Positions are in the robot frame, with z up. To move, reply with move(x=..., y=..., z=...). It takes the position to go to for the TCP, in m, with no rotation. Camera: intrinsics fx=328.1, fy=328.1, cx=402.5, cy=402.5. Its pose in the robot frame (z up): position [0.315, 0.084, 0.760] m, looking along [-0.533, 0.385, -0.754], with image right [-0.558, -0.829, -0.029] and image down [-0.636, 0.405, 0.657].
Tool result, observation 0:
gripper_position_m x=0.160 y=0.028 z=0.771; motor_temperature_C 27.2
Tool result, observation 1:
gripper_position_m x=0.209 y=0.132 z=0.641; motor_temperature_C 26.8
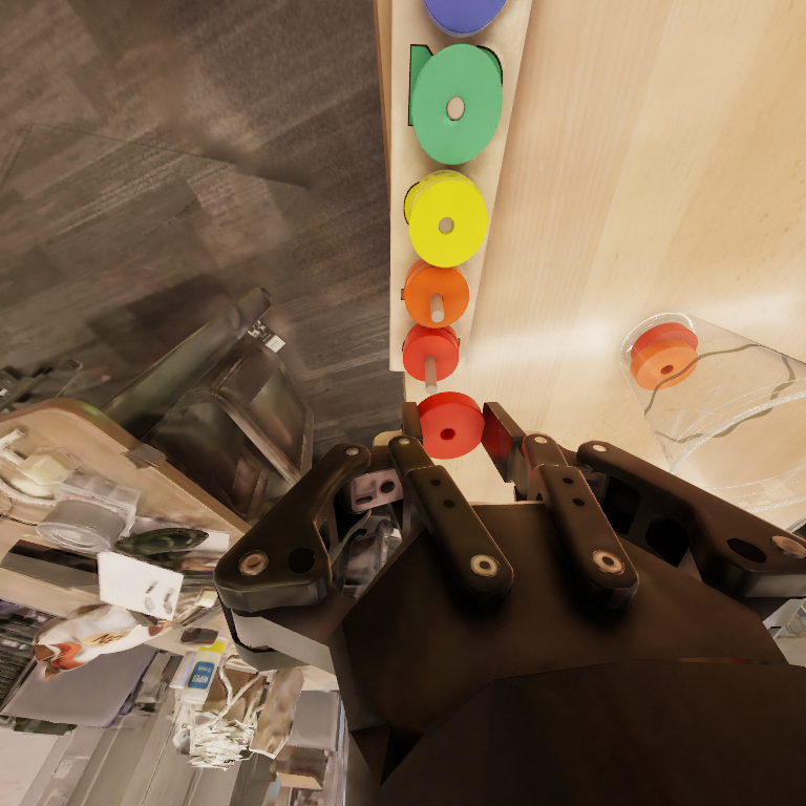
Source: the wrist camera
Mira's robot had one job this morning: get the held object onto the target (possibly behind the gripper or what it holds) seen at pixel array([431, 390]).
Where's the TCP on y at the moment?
0.132 m
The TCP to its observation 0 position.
move(x=0.160, y=0.028, z=0.771)
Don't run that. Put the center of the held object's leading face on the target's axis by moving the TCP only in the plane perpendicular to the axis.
move(x=0.211, y=0.138, z=0.641)
